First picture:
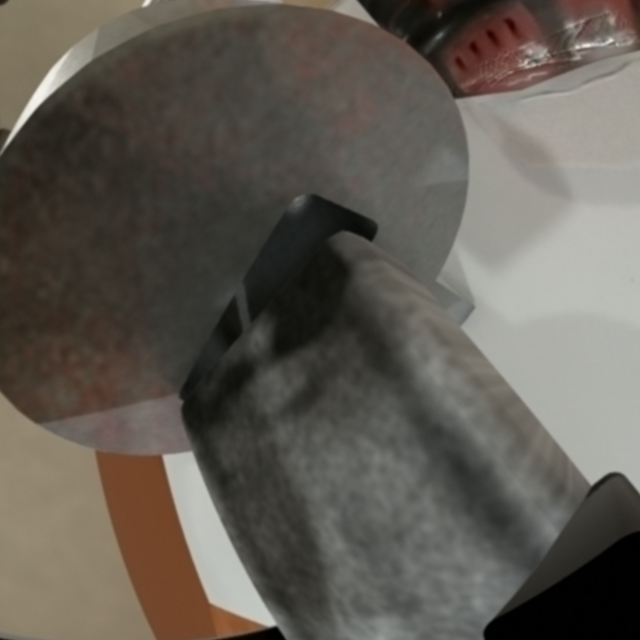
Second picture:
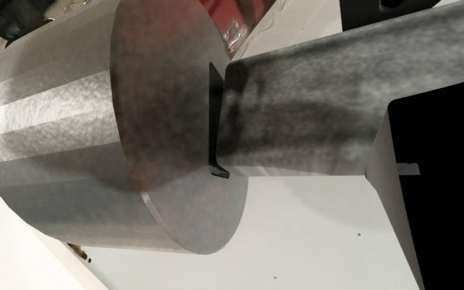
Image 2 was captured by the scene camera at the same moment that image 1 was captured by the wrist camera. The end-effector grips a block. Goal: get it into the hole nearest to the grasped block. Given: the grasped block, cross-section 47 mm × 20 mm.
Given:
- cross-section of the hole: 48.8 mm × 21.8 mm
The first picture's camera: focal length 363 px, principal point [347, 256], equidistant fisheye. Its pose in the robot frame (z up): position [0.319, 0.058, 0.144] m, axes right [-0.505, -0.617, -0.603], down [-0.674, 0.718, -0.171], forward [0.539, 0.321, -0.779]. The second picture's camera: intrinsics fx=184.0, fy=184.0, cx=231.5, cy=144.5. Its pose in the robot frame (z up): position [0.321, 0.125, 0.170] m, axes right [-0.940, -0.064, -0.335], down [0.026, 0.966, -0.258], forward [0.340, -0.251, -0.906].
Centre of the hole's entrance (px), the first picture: [271, 320]
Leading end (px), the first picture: [280, 336]
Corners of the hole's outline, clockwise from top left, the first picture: [300, 187], [383, 225], [258, 395], [174, 402]
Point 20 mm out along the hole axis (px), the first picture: [331, 408]
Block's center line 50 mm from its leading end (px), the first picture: [446, 599]
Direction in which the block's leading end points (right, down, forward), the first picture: [-0.50, -0.64, 0.59]
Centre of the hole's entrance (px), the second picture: [220, 121]
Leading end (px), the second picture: [228, 119]
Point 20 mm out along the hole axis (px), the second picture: [265, 113]
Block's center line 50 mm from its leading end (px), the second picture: [368, 99]
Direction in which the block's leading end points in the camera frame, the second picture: [-0.92, 0.08, 0.38]
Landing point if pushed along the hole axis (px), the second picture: [219, 120]
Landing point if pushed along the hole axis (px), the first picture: [269, 319]
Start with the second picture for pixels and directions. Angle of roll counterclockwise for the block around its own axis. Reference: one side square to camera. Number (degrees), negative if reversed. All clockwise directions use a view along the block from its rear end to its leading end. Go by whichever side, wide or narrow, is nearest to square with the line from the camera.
-32.5
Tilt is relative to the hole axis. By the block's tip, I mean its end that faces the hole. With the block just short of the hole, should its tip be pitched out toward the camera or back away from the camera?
Out toward the camera
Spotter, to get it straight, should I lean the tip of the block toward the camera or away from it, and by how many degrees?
Toward the camera, 4.2°
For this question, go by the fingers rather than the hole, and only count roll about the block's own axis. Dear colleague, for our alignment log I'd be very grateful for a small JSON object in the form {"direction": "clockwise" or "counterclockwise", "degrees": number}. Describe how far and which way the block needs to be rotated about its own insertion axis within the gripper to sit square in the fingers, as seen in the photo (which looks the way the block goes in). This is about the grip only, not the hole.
{"direction": "counterclockwise", "degrees": 6.9}
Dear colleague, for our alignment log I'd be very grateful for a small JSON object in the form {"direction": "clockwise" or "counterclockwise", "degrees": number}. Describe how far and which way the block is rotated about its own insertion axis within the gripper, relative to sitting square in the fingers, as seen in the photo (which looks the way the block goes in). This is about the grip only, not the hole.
{"direction": "clockwise", "degrees": 6.9}
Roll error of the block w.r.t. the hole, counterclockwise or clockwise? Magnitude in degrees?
Clockwise, 7.3°
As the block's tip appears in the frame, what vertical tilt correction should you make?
Tip tilted down
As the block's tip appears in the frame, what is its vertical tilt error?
Tip tilted up
